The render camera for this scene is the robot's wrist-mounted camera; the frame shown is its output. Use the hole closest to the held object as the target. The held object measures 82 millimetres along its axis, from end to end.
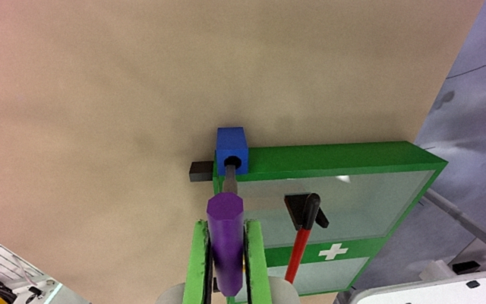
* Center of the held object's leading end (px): (230, 167)
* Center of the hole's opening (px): (232, 163)
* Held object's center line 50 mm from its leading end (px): (229, 212)
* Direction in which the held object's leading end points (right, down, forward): [-0.05, -0.51, 0.86]
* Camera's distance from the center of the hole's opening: 15.2 cm
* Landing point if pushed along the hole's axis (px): (230, 165)
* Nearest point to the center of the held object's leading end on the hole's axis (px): (232, 164)
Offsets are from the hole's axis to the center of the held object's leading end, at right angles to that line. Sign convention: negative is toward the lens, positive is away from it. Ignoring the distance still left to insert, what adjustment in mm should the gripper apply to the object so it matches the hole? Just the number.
-2.7
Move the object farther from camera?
No
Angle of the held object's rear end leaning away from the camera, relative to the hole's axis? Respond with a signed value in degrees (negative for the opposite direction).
-1.1
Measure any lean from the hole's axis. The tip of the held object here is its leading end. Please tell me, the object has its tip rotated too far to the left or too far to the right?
Too far to the right.
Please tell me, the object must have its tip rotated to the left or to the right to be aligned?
To the left.
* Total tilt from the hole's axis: 3.1°
